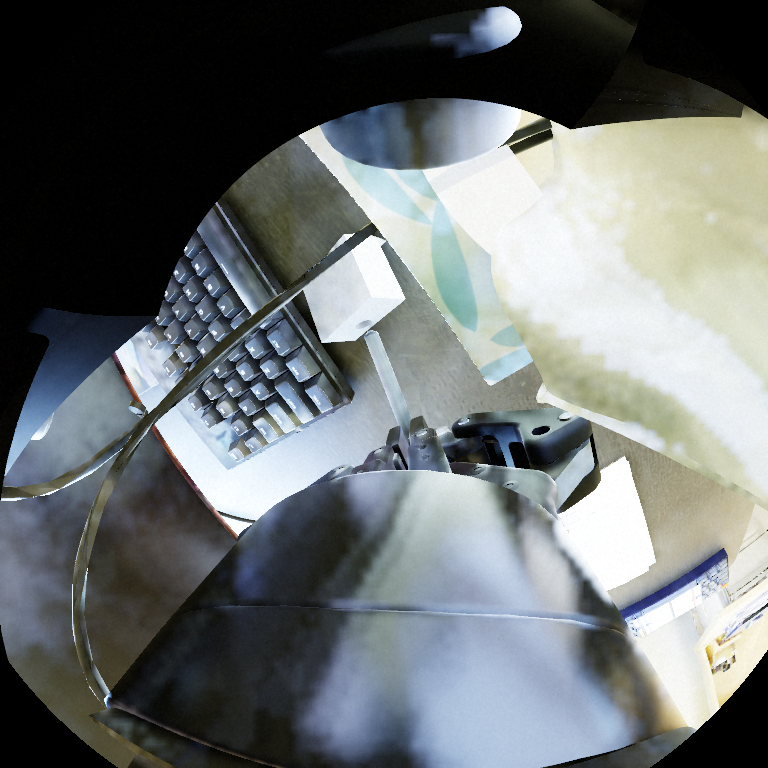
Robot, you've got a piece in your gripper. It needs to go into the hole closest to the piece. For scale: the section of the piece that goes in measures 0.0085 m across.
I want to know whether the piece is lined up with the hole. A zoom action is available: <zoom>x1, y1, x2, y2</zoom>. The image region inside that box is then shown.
<zoom>310, 280, 410, 380</zoom>
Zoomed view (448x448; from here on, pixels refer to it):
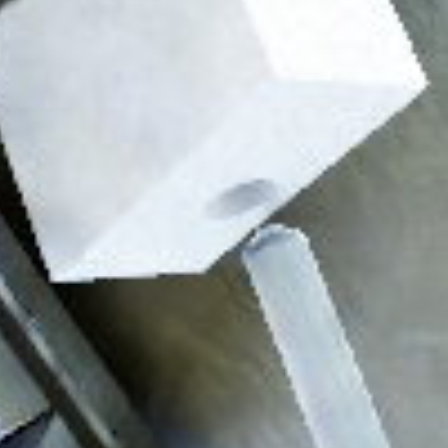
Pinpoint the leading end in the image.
(266, 229)
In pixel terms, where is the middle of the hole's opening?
(240, 199)
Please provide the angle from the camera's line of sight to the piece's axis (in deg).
71°
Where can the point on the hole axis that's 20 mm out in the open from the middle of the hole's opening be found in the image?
(297, 340)
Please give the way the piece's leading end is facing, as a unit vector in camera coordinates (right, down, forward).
[-0.36, -0.92, 0.17]
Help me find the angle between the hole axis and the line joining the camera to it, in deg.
69°
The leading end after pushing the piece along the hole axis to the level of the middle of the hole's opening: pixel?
(261, 217)
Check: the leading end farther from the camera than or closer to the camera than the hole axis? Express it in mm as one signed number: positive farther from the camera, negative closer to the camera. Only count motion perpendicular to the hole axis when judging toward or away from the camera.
9
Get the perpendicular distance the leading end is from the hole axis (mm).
9 mm
